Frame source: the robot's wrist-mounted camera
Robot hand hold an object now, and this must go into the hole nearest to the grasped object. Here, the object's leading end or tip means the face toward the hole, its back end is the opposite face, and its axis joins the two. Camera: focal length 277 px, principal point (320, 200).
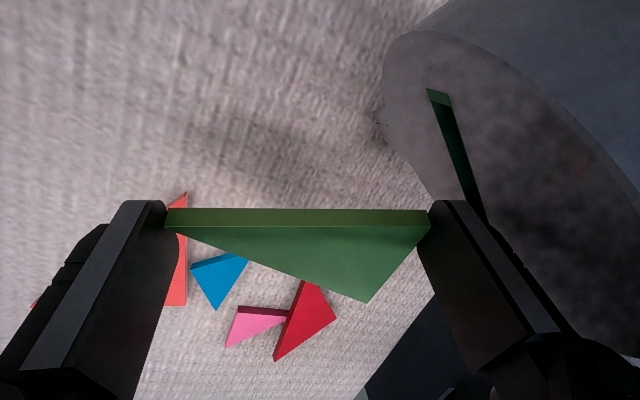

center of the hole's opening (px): (470, 191)
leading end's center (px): (429, 217)
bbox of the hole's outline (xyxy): [430, 100, 500, 260]
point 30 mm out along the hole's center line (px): (380, 247)
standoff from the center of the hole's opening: 13 mm
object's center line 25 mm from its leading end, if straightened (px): (356, 262)
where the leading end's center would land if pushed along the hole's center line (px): (470, 192)
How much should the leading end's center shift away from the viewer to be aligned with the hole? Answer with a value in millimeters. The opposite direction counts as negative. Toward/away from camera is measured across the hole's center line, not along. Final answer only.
0
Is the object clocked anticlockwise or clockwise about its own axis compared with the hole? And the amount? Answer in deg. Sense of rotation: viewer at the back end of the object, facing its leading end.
15 deg clockwise
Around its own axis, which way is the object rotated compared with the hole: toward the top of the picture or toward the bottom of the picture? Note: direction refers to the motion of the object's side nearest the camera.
down
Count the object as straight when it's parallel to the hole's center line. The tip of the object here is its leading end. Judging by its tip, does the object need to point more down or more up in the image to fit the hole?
up
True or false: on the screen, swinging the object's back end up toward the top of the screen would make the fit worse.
True
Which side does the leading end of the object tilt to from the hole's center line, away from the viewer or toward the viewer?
toward
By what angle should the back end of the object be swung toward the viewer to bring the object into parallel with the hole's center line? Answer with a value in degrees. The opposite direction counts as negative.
19
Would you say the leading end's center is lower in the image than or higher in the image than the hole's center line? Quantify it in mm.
0 mm
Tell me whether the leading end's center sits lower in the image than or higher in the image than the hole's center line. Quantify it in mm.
0 mm
